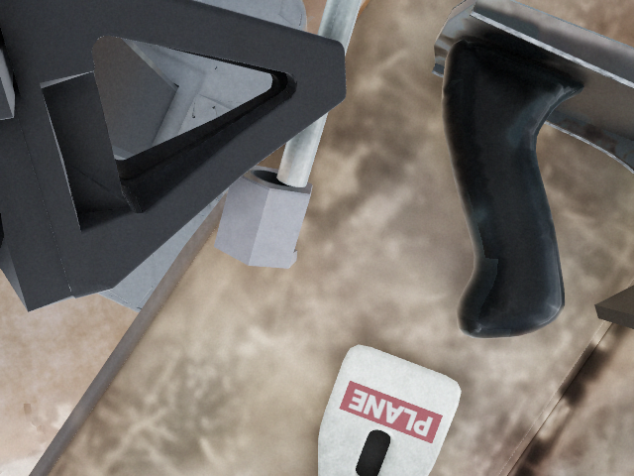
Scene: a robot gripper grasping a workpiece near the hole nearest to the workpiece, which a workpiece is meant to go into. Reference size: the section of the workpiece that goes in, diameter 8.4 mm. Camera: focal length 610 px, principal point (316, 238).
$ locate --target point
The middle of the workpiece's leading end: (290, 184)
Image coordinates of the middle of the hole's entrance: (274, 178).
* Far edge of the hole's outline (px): (276, 173)
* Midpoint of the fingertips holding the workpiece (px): (336, 72)
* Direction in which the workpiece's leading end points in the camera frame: [-0.29, 0.90, 0.32]

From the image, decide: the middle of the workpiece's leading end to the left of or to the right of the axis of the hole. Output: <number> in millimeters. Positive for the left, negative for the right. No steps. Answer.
-4.7

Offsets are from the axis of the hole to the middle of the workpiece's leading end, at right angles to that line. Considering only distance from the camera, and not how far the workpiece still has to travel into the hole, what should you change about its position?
Move it farther from the camera
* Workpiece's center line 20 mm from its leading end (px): (311, 112)
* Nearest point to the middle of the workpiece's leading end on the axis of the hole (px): (275, 173)
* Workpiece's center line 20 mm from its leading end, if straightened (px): (311, 112)
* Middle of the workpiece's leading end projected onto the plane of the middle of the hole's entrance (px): (289, 188)

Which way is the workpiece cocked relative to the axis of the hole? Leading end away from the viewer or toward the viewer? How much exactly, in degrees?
1° away

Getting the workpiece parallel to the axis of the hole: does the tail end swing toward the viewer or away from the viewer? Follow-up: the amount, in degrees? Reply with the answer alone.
1° away
